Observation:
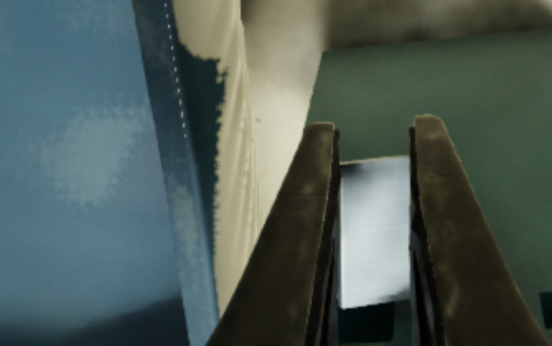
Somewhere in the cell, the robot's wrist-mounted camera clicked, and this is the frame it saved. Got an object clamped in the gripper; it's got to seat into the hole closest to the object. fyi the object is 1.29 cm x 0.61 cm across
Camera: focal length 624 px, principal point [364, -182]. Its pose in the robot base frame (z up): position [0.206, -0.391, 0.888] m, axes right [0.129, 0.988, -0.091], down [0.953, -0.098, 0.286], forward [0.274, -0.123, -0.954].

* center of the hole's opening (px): [349, 317]
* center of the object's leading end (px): [377, 284]
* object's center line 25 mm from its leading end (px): [376, 152]
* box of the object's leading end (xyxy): [335, 261, 420, 309]
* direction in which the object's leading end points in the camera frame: [0.01, 0.97, 0.24]
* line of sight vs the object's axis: 40°
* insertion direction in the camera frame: [0.18, 0.95, 0.27]
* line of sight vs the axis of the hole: 37°
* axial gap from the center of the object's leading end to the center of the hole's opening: 3 mm
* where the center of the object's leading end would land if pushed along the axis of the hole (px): [380, 299]
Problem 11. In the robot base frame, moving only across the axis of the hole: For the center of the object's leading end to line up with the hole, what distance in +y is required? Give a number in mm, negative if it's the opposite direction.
-5
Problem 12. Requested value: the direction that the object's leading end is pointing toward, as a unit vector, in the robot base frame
[0.99, -0.12, 0.05]
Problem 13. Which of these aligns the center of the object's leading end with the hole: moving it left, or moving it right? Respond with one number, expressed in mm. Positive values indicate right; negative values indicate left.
-5
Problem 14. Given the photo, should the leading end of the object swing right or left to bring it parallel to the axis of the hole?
right
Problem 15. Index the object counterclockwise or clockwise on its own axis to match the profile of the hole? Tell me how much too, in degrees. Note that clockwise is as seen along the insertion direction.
clockwise, 14°
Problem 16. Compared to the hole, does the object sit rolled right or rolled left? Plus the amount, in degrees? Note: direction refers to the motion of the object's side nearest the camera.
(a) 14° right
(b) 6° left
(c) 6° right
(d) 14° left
a
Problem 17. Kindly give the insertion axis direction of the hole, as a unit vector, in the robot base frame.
[1.00, 0.05, 0.00]
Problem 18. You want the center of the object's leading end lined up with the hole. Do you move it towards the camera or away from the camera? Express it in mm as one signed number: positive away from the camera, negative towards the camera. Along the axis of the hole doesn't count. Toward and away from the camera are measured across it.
-1
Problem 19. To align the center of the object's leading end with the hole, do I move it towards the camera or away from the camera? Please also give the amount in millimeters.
towards, 1 mm
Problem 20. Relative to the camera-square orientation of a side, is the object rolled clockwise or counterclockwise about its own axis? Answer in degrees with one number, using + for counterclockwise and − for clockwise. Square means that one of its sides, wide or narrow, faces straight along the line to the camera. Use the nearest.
9
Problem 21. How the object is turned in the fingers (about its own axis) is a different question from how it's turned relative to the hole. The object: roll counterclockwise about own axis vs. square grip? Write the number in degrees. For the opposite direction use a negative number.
9
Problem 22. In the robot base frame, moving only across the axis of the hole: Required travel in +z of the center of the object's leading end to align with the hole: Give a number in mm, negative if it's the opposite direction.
3
